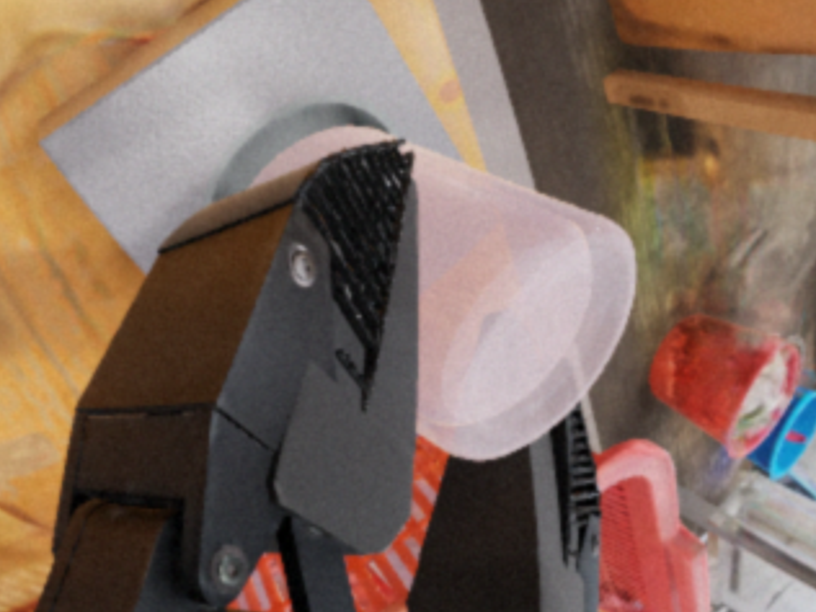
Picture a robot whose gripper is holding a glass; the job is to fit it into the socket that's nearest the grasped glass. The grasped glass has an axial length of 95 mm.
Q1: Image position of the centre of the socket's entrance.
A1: (309, 197)
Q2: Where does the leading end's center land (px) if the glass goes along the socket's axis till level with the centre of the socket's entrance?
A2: (297, 199)
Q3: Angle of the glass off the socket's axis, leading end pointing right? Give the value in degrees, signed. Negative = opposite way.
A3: -4
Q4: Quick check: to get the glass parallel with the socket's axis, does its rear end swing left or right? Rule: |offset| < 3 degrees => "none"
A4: Left
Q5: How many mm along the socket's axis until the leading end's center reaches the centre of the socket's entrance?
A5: 24.1 mm
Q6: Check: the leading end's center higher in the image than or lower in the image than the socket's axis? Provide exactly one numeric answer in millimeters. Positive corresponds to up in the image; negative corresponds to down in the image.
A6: -0.4
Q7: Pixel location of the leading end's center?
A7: (327, 224)
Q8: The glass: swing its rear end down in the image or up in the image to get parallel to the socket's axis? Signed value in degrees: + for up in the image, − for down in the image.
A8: -3
